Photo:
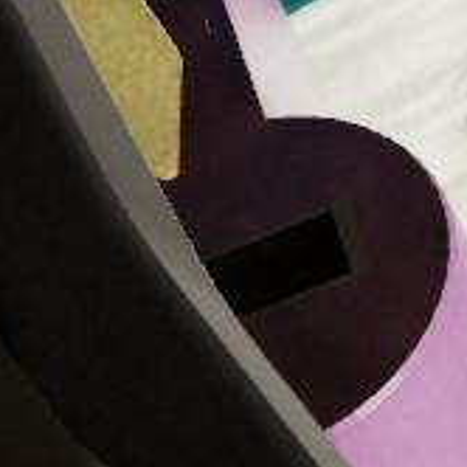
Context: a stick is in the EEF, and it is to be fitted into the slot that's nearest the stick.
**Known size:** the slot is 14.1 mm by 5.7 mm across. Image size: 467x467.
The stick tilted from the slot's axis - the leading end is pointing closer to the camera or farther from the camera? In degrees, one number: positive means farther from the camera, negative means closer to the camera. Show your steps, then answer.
Leading end at (167, 168)
10 mm back along its center line: (104, 83)
If it were straight, that would be at (103, 68)
The difference has a component of 12.0 px closer to the camera
At about 10.28 px/mm, that's 12.0 / 10.28 = 1.2 mm
Its rear end leans asin(1.2 / 10) = 7° that way, so its leading end points farther from the camera
=> 7
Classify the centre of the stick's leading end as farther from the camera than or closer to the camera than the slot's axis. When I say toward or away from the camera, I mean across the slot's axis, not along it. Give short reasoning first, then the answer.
Leading end at (167, 168), slot at (244, 280)
Gap along the axis ≈ 10.0 mm
Pushed straight in, it lands at (228, 263)
Its miss has a component of 22.6 px farther from the camera
Scale that way ≈ 10.99 px/mm
Offset = 22.6 / 10.99 = 2.1 mm
=> Farther
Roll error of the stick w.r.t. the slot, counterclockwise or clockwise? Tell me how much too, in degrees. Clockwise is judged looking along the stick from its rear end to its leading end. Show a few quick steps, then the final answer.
Across its leading end, its midline runs from (152, 178) to (182, 159)
Matched to the slot, that would run from (151, 175) to (183, 161)
So it's rolled about 11° counterclockwise
=> Counterclockwise, 11°
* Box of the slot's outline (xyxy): [142, 210, 351, 351]
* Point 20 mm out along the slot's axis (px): (119, 83)
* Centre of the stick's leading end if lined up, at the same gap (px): (183, 184)
